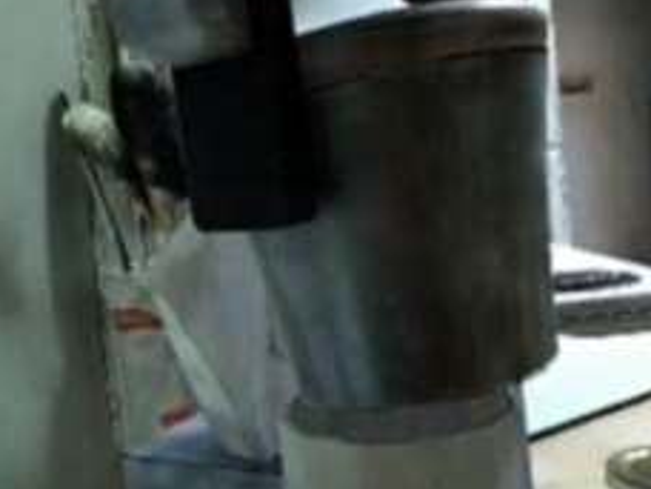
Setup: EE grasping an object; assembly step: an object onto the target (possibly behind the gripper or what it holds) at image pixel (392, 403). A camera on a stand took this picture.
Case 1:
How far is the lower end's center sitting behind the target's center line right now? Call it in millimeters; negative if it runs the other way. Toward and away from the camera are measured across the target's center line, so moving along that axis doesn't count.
6
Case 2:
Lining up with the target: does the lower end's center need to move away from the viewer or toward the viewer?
Toward
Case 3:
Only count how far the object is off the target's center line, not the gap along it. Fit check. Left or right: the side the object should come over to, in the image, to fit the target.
Left
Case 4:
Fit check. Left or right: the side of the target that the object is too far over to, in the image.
Right
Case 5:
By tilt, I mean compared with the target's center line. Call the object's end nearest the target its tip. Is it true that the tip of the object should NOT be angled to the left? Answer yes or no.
no
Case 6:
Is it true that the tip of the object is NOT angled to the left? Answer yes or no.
yes
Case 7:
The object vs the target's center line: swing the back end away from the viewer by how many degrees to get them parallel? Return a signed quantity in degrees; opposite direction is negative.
0
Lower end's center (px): (423, 368)
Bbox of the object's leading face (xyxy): [298, 333, 559, 412]
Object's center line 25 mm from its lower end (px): (397, 239)
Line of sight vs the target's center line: 73°
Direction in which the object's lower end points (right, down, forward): [0.21, 0.98, 0.05]
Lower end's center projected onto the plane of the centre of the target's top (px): (426, 392)
